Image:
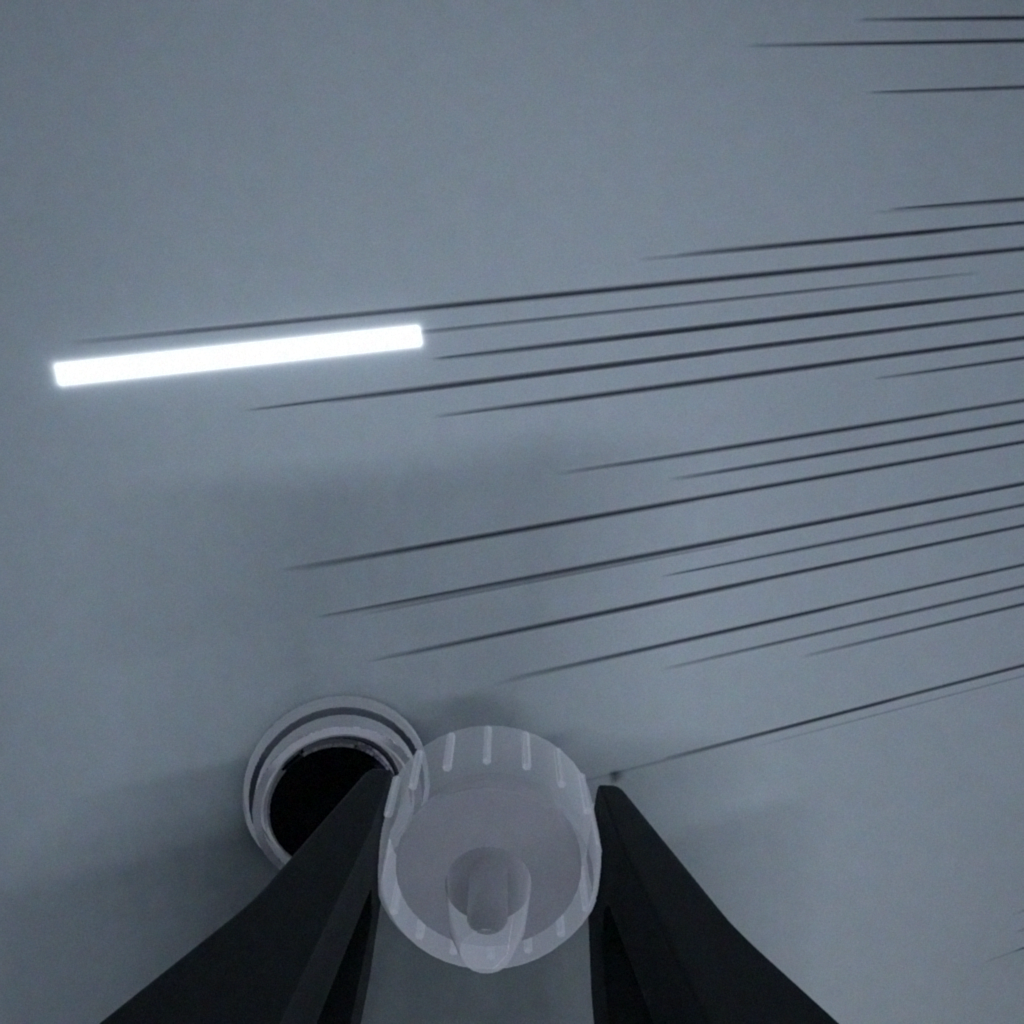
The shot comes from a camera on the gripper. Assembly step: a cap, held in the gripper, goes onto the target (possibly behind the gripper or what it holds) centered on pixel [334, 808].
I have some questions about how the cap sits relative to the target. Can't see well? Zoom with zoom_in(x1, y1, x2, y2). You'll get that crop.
zoom_in(200, 474, 750, 1024)
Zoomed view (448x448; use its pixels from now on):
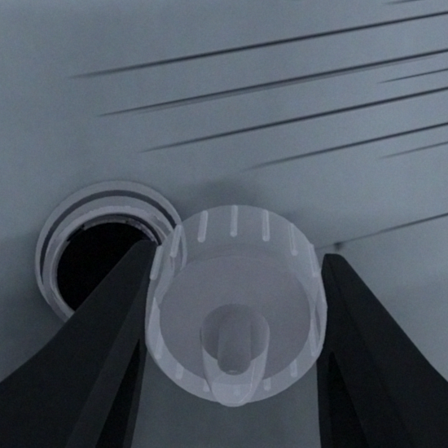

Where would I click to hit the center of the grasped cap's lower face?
(236, 281)

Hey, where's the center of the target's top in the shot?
(109, 272)

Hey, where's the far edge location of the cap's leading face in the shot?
(252, 354)

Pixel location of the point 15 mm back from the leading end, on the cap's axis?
(234, 343)

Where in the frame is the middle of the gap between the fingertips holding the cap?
(237, 275)

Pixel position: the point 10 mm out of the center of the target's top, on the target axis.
(110, 300)

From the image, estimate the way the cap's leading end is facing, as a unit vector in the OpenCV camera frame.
[-0.01, -0.23, 0.97]

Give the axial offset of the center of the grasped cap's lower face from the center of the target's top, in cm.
1.25 cm

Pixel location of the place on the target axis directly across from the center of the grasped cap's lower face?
(110, 307)

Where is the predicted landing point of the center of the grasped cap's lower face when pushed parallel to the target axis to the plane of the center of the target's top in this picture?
(222, 250)

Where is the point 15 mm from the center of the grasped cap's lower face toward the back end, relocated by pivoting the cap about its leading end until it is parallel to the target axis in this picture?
(257, 329)

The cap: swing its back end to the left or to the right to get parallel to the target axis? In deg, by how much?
right, 15°

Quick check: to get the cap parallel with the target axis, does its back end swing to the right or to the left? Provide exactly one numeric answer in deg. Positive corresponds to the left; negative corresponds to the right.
-15

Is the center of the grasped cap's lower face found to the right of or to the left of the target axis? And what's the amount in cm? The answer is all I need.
right, 2.18 cm

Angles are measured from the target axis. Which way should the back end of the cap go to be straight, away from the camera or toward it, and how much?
Toward the camera, 5 degrees.

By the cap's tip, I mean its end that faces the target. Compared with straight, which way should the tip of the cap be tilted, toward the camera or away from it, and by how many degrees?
Away from the camera, 5°

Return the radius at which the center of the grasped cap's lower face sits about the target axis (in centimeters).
2.19 cm
